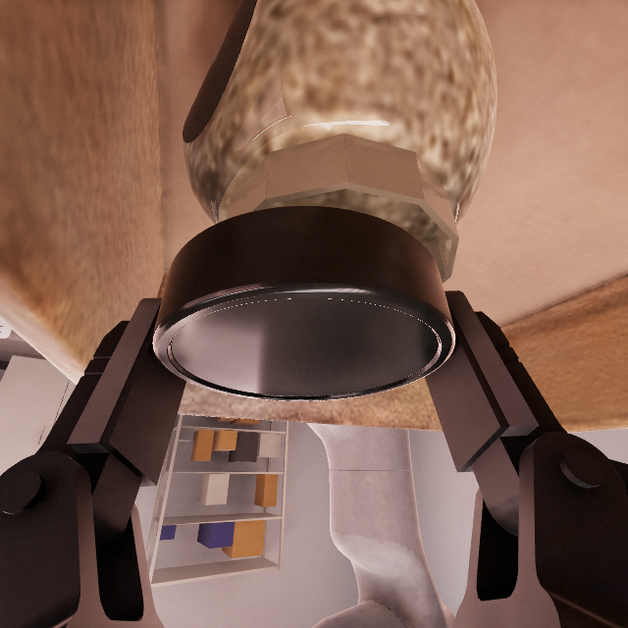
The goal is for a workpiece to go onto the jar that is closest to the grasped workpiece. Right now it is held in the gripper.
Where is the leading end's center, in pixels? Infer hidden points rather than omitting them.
[305, 305]

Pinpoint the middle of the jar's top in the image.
[336, 275]

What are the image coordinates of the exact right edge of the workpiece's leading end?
[432, 301]

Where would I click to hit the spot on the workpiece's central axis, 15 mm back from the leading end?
[306, 359]

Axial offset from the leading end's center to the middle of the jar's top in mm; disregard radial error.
7.0 mm

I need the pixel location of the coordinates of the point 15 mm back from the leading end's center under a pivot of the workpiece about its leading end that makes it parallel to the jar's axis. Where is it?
[304, 361]

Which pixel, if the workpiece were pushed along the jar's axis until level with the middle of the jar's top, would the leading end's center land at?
[306, 282]

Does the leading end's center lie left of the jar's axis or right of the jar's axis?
Left

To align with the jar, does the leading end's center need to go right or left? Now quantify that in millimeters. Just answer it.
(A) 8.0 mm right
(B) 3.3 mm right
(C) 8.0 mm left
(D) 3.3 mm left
A

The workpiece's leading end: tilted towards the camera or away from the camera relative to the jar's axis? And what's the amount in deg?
Away, 3 degrees

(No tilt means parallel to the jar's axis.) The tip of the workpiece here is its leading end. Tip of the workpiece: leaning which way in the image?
Left

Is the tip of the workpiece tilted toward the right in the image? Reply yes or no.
no

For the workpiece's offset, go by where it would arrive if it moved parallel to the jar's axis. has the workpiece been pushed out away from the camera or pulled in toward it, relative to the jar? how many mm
pushed out away from the camera, 2.9 mm

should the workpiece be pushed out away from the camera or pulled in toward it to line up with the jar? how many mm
pulled in toward the camera, 2.9 mm
